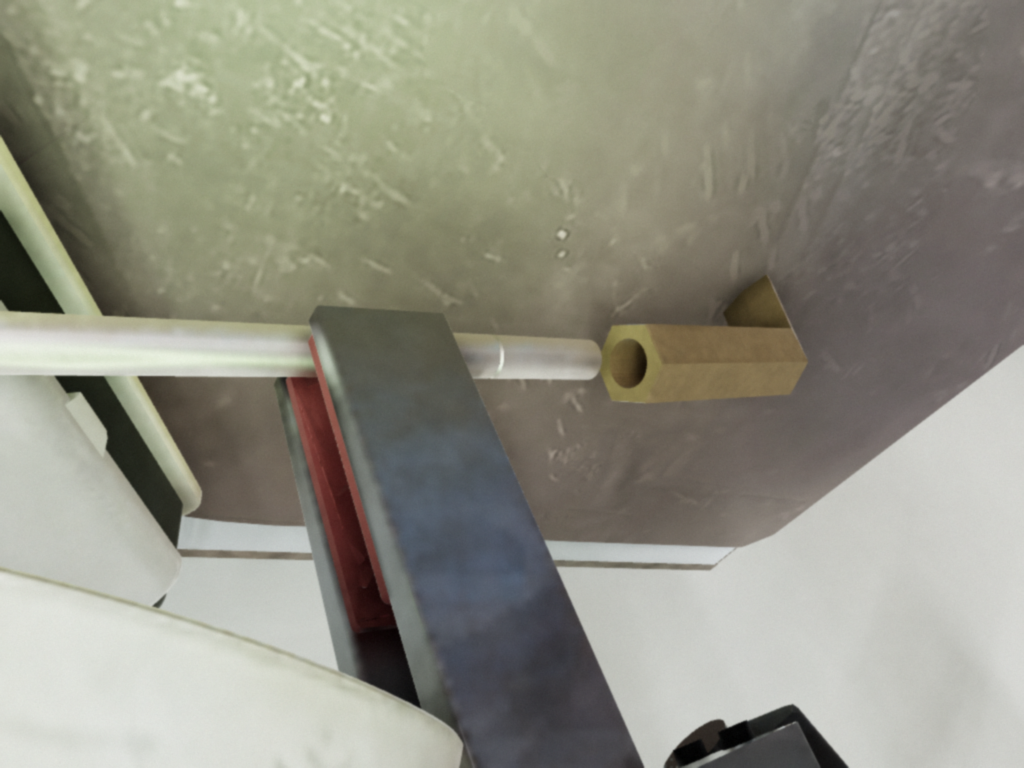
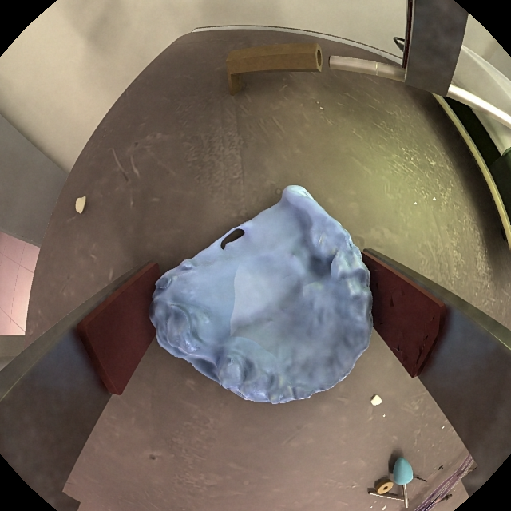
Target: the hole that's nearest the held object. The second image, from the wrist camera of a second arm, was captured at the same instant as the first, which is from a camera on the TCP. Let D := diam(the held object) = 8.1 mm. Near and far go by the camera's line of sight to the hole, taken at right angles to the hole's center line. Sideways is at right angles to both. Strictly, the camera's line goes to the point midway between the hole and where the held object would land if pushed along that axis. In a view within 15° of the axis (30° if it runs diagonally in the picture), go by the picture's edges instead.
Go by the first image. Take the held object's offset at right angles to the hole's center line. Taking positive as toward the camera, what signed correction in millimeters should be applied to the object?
+6 mm
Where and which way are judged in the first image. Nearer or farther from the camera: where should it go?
nearer
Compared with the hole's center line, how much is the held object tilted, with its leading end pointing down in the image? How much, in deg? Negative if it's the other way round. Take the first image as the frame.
2
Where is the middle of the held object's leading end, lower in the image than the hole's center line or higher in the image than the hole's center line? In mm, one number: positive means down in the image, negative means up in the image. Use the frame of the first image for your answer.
-1
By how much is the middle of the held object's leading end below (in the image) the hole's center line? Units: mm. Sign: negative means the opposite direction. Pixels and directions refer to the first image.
-1
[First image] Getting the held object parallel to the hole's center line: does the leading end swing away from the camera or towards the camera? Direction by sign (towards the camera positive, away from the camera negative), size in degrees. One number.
-1
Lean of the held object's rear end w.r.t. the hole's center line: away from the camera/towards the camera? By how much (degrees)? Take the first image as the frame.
1 deg away
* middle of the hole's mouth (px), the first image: (627, 363)
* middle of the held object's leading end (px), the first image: (590, 359)
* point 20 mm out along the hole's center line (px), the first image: (552, 364)
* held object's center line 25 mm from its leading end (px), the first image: (490, 356)
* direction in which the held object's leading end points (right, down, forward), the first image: [0.79, 0.00, 0.61]
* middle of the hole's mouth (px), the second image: (319, 57)
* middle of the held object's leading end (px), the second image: (329, 62)
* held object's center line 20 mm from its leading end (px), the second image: (366, 66)
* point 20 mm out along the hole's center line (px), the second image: (358, 60)
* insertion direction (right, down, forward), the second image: [-0.89, -0.26, 0.37]
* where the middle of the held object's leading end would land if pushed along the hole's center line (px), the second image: (321, 61)
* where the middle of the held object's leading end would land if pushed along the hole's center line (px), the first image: (605, 359)
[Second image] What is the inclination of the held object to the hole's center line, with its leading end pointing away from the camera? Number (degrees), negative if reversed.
-1
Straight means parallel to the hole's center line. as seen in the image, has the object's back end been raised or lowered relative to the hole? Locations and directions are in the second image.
it's been lowered.
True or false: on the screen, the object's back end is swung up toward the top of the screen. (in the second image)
False
